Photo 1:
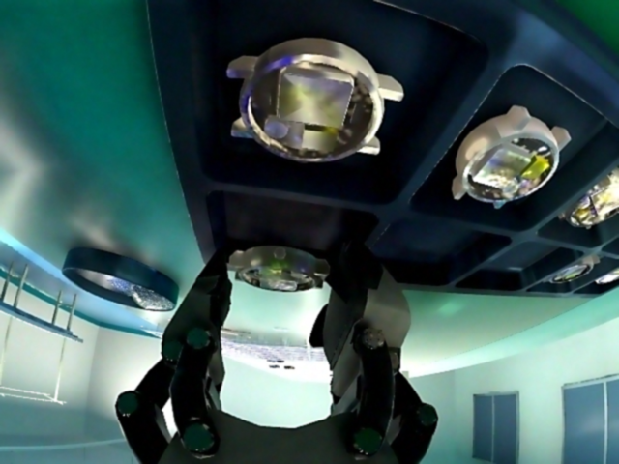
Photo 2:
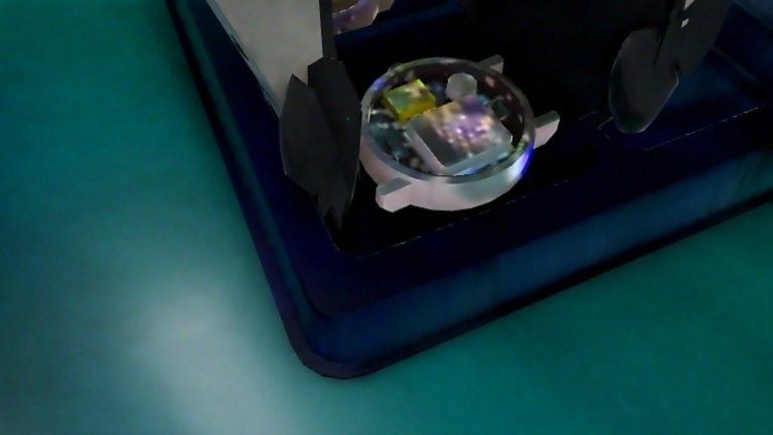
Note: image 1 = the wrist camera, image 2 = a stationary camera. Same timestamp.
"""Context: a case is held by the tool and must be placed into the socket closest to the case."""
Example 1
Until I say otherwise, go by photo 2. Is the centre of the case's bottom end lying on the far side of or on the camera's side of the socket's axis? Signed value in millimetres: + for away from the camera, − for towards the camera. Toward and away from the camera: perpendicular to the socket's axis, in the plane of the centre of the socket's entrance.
-12.4
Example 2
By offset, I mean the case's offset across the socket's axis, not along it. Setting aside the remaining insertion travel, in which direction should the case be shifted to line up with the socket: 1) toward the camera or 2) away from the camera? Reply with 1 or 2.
2
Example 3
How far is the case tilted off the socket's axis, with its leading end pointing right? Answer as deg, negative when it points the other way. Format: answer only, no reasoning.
-0.9
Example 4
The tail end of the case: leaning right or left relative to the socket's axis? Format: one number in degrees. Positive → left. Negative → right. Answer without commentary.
-0.9
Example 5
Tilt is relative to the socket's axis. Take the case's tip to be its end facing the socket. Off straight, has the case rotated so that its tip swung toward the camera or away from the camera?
Away from the camera
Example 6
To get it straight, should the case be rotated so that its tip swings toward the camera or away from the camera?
Toward the camera
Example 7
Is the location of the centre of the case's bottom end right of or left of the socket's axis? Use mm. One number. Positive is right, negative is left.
+6.1
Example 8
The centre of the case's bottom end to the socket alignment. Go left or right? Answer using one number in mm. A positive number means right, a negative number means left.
-6.1
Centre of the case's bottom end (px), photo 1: (280, 260)
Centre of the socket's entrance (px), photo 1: (285, 242)
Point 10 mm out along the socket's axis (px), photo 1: (283, 264)
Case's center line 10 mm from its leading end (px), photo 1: (278, 281)
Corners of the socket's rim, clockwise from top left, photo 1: (205, 188), (383, 214), (337, 276), (218, 261)
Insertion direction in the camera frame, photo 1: [0.05, -0.87, 0.48]
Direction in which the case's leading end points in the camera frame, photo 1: [0.06, -0.89, 0.45]
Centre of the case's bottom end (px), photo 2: (442, 146)
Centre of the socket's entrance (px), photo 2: (417, 113)
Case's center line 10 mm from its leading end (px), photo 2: (446, 113)
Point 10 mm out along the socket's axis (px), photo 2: (418, 80)
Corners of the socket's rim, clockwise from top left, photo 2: (252, 70), (468, 8), (608, 163), (343, 264)
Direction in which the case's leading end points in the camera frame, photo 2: [0.01, 0.57, 0.82]
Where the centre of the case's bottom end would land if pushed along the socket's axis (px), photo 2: (441, 153)
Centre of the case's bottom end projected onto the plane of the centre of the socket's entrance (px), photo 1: (280, 255)
